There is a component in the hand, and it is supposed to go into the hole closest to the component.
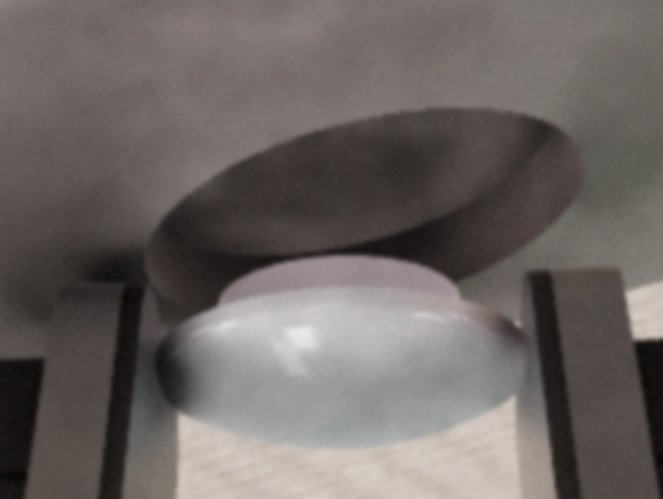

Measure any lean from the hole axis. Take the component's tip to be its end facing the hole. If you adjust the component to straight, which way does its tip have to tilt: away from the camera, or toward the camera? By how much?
Toward the camera, 1.6 degrees
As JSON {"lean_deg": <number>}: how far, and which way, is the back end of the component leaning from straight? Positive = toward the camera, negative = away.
{"lean_deg": 1.6}
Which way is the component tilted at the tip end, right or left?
Right
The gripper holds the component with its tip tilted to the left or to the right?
The tip is tilted to the right.
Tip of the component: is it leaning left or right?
Right.
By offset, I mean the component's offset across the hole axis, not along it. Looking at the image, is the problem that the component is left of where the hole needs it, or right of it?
It's left of it.
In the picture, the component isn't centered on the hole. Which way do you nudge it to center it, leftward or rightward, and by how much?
Rightward, 3.5 mm
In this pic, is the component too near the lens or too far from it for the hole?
Too far
